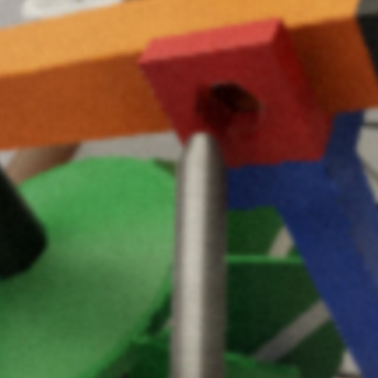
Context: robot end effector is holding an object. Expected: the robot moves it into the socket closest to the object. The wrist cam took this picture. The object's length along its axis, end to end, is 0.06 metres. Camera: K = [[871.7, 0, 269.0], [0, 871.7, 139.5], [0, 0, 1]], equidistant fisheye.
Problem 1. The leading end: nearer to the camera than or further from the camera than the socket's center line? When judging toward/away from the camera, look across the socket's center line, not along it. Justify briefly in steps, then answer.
Leading end at [202, 137], socket at [228, 110]
Gap along the axis ≈ 2.6 mm
Pushed straight in, it lands at [208, 123]
Its miss has a component of 19.6 px further from the camera
Scale that way ≈ 5.69 px/mm
Offset = 19.6 / 5.69 = 3.4 mm
So: Further
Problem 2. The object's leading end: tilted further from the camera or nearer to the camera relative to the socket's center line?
Nearer
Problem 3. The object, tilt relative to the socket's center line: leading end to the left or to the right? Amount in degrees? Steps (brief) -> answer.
Leading end at [202, 137]
20 mm back along its center line: [198, 297]
If it were straight, that would be at [144, 264]
The difference has a component of 64.1 px to the right
At about 9.16 px/mm, that's 64.1 / 9.16 = 7.0 mm
Its back end leans asin(7.0 / 20) = 20° that way, so its leading end points to the left
So: Left, 20 degrees
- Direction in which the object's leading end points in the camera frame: [-0.01, -0.90, 0.44]
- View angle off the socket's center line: 46 degrees
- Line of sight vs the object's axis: 64 degrees
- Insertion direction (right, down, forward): [0.26, -0.68, 0.69]
